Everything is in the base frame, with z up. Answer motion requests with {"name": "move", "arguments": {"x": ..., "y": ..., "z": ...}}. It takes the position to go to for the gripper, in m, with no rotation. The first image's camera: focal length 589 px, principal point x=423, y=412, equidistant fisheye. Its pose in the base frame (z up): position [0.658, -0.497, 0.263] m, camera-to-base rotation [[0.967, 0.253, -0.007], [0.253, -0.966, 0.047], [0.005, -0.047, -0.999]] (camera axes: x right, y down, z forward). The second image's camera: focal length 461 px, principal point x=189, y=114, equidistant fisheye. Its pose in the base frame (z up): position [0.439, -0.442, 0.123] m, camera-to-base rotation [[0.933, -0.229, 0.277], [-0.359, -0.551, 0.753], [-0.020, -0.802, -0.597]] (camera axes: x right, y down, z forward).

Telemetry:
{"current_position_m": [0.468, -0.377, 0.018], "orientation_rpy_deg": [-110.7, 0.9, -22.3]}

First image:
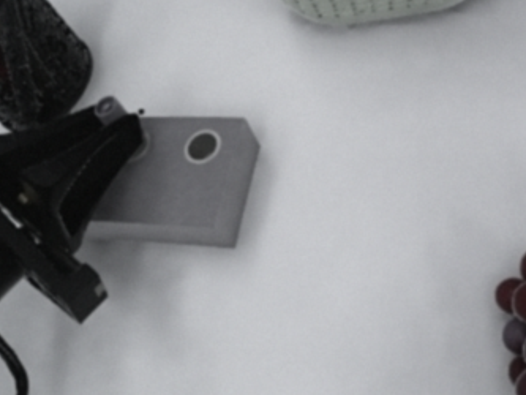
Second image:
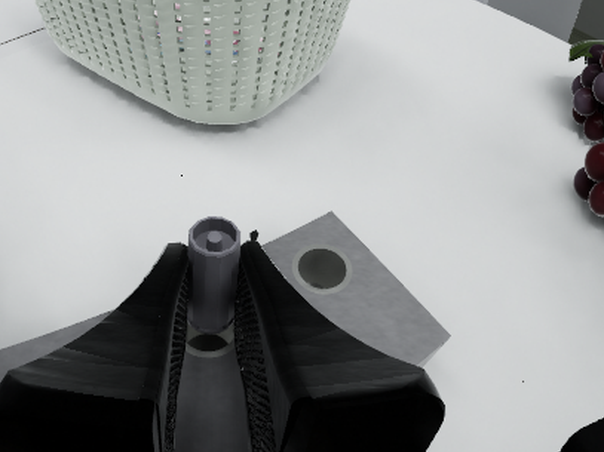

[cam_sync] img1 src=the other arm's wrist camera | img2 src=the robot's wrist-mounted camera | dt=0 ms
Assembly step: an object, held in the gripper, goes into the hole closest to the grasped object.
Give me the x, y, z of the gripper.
[0.468, -0.377, 0.018]
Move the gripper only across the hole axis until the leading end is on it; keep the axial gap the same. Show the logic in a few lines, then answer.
Now at [0.468, -0.377, 0.018]
Move by [-0.001, -0.002, 0.000]
x: 0.468 - 0.001 = 0.467
y: -0.377 - 0.002 = -0.379
z: 0.018 + 0.000 = 0.018
Answer: {"name": "move", "arguments": {"x": 0.467, "y": -0.379, "z": 0.018}}
